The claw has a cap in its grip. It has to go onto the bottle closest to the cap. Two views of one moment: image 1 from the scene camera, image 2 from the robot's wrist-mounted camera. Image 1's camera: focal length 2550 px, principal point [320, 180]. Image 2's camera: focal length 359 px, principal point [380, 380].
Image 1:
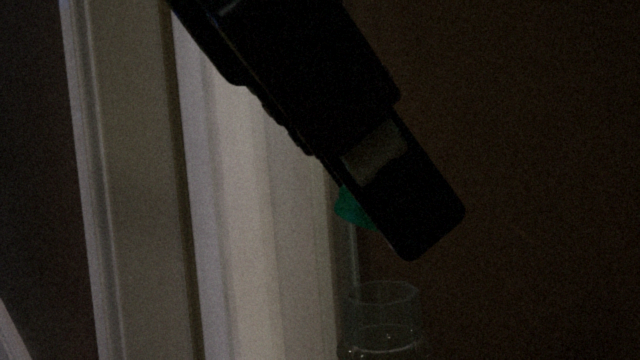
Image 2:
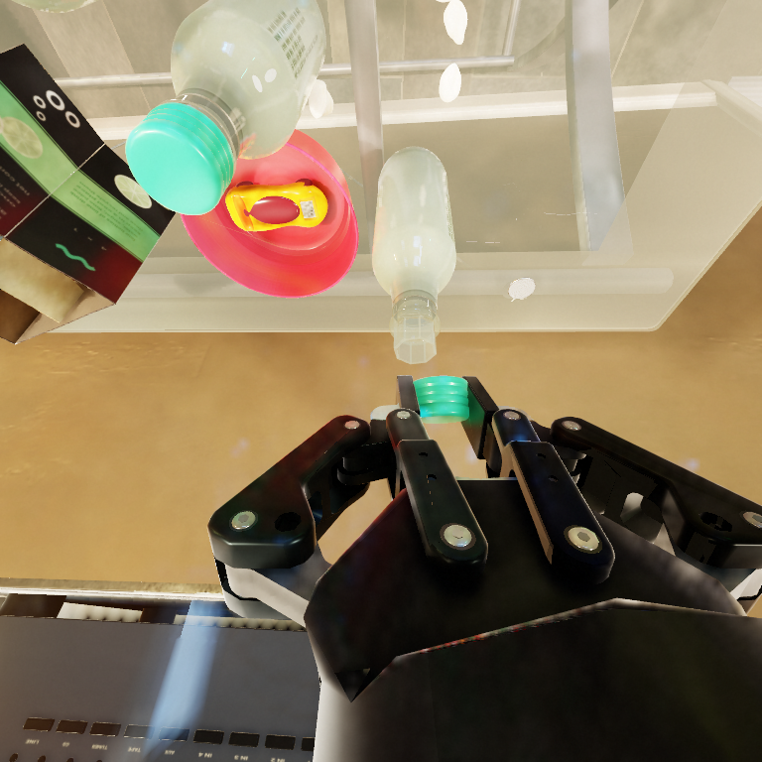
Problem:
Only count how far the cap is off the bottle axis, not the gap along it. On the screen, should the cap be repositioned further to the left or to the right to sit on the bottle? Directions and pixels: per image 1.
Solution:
It should be repositioned further to the left.
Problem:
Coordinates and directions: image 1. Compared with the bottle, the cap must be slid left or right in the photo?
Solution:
Left
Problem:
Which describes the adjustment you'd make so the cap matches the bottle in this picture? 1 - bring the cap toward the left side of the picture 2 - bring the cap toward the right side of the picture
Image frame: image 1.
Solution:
1
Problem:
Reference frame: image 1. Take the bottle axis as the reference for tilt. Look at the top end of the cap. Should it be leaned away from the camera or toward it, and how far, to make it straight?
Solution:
Toward the camera, 7.7 degrees
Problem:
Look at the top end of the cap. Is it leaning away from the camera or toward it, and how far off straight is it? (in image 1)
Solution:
Away from the camera, 7.7 degrees
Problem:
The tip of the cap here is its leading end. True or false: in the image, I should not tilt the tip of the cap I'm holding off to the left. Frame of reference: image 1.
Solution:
True
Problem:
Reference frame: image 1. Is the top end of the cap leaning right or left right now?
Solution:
Right
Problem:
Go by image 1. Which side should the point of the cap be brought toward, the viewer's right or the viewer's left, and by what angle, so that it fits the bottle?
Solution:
The viewer's right, 19.0°
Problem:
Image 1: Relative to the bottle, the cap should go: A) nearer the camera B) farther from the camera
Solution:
A
